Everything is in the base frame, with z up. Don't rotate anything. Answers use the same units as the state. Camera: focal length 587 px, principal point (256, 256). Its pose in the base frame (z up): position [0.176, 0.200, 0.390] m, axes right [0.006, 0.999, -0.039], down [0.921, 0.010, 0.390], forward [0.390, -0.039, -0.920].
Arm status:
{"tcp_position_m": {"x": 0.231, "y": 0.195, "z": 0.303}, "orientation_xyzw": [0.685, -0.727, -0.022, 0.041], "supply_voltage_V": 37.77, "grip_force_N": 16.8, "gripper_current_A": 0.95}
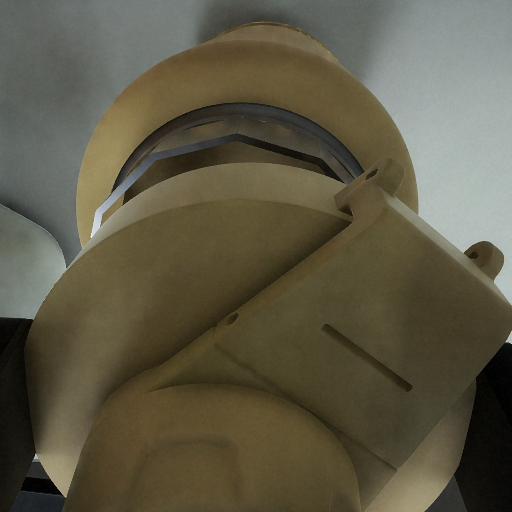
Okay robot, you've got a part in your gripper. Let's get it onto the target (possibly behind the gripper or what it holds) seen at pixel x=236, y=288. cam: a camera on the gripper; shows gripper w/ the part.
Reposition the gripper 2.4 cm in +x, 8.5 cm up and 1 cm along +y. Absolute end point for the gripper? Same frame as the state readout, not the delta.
{"x": 0.255, "y": 0.205, "z": 0.388}

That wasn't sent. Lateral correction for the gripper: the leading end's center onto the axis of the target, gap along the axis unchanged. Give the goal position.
{"x": 0.226, "y": 0.191, "z": 0.303}
